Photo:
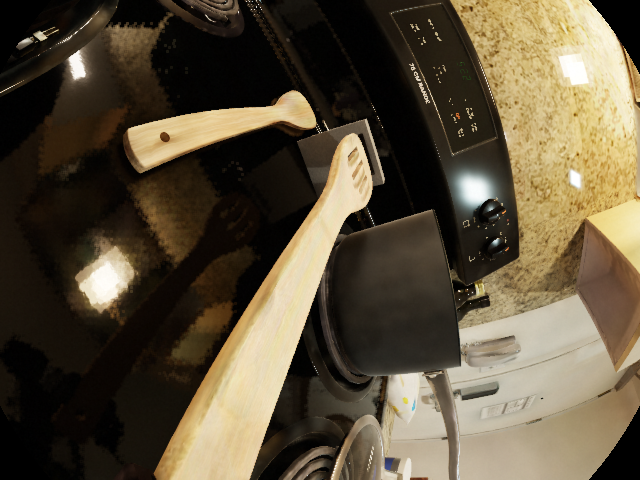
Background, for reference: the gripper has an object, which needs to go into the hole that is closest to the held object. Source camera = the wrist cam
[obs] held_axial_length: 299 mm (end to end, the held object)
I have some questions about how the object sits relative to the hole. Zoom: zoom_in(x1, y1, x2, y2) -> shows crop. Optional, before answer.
zoom_in(280, 100, 430, 250)
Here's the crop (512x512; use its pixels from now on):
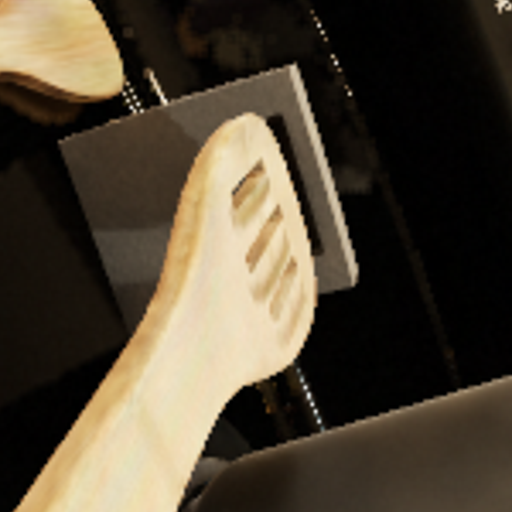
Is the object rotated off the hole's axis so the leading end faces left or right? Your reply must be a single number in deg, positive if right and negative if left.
0.1
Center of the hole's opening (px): (289, 188)
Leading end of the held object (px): (285, 192)
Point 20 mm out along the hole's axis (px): (281, 200)
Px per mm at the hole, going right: 3.2
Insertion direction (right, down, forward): [0.28, -0.49, 0.83]
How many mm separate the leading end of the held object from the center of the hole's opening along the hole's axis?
Unclear when looking along the axis: roughly 16 to 44 mm. A look from the side would help.
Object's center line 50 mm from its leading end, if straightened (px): (259, 230)
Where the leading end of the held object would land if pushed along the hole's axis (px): (292, 181)
